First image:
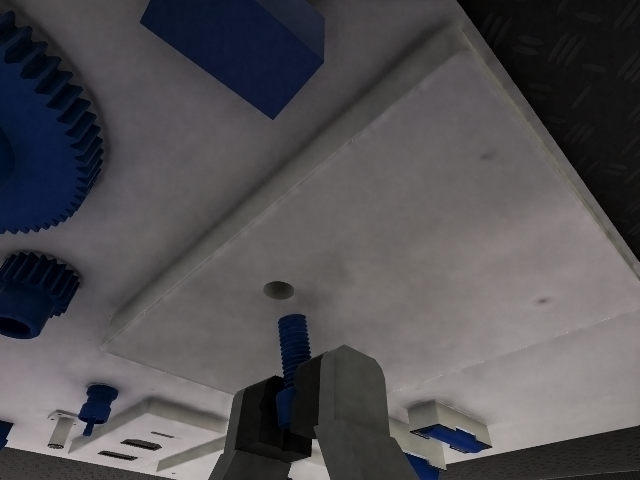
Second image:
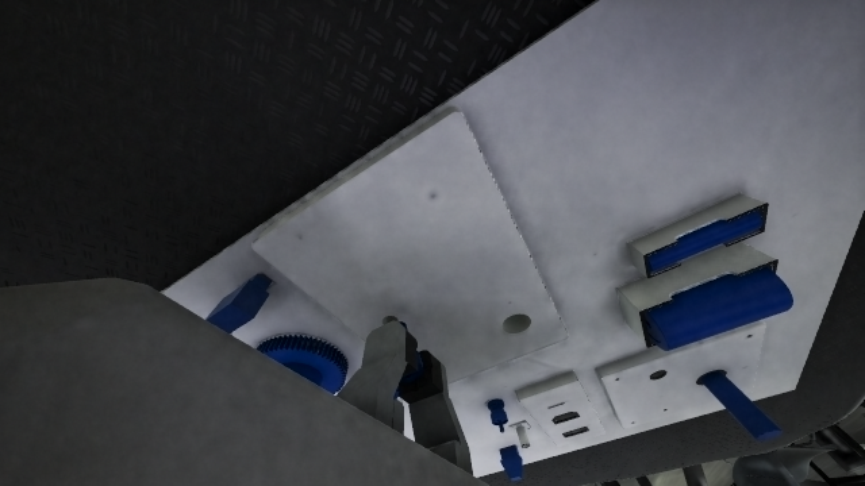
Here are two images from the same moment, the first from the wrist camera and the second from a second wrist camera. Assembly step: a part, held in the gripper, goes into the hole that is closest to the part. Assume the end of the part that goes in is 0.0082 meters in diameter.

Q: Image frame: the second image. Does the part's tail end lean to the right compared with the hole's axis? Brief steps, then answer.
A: Leading end at [398, 327]
10 mm back along its center line: [402, 341]
If it were straight, that would be at [397, 343]
The difference has a component of 4.1 px to the right
At about 2.01 px/mm, that's 4.1 / 2.01 = 2.0 mm
Its tail end leans asin(2.0 / 10) = 12° that way, so its leading end points to the left
So: Yes

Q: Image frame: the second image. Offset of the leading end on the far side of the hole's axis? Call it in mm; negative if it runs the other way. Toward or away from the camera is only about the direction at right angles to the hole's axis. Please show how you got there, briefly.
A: The second image: leading end at [398, 327], hole at [390, 321]
The first image: leading end at [291, 318], hole at [278, 291]
Let g be the gap along the axis, d the offset away from the second image's camera, and s the offset to the right in the second image
s ≈ 4.8 mm
In the second image it looks 2.7 mm out along the axis: 0.76 g + 0.65 d - 0.01 s = 2.7
In the first image it looks 4.5 mm across the axis (right is positive): -0.96 d + 0.27 s = 4.5
Solving: g = 6.5 mm, d = -3.3 mm
So: -3.3

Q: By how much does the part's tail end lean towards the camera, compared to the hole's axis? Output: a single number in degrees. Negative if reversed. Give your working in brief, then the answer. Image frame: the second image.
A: Leading end at [398, 327]
10 mm back along its center line: [402, 341]
If it were straight, that would be at [397, 343]
The difference has a component of 1.7 px nearer to the camera
At about 1.28 px/mm, that's 1.7 / 1.28 = 1.3 mm
Its tail end leans asin(1.3 / 10) = 7° that way, so its leading end points further from the camera
So: 7
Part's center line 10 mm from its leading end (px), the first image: [295, 353]
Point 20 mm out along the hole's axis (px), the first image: [272, 355]
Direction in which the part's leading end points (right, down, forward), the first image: [-0.15, -0.84, 0.52]
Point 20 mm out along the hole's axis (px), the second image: [387, 353]
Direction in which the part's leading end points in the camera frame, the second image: [-0.27, -0.42, 0.86]
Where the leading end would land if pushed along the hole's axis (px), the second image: [399, 317]
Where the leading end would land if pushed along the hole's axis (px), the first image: [293, 299]
